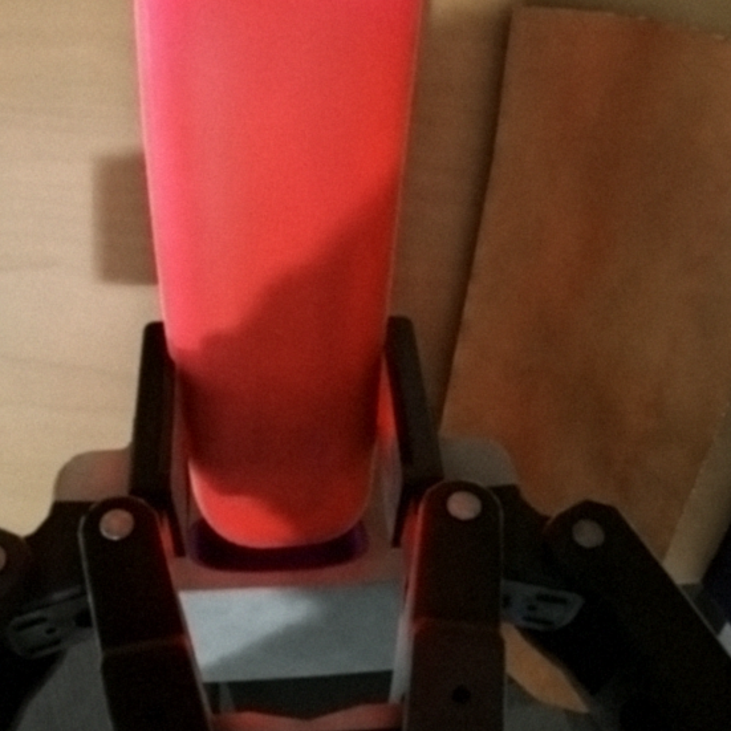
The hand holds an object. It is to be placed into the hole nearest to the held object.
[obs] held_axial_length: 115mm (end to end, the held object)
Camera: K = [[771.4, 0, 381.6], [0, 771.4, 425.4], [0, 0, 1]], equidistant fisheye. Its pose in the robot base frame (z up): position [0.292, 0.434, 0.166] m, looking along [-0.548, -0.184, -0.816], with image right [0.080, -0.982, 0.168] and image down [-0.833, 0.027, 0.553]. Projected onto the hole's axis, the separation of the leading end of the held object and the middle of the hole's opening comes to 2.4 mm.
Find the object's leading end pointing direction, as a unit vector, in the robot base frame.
[-1.00, -0.03, -0.07]

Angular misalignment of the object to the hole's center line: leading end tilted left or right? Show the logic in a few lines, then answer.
Leading end at (286, 530)
50 mm back along its center line: (281, 328)
If it were straight, that would be at (289, 318)
The difference has a component of 8.4 px left
At about 5.63 px/mm, that's 8.4 / 5.63 = 1.5 mm
Its tail end leans asin(1.5 / 50) = 2° that way, so its leading end points right
Answer: Right

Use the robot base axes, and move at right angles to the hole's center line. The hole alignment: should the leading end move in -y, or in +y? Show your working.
Move right ≈ -2.0 mm, along [0.00, -1.00, 0.07]
Move away from the camera ≈ 0.0 mm, along [0.00, -0.07, -1.00]
y: -2.0 × -1.0 + 0.0 × -0.07 = 2.0 mm
Answer: +y

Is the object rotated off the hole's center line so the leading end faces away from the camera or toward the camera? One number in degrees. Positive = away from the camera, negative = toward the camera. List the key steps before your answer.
Leading end at (286, 530)
50 mm back along its center line: (281, 328)
If it were straight, that would be at (289, 318)
The difference has a component of 9.3 px toward the camera
At about 2.47 px/mm, that's 9.3 / 2.47 = 3.8 mm
Its tail end leans asin(3.8 / 50) = 4° that way, so its leading end points away from the camera
Answer: +4

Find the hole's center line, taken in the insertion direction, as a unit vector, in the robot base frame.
[-1.00, 0.00, 0.00]

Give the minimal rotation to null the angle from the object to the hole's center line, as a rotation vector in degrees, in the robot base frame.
[0, 4, -2]
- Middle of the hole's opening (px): (277, 538)
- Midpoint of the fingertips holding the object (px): (278, 353)
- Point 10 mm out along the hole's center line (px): (277, 502)
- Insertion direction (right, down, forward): [-0.08, 0.83, 0.55]
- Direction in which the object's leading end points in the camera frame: [-0.06, 0.79, 0.61]
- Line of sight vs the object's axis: 44°
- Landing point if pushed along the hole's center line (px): (286, 538)
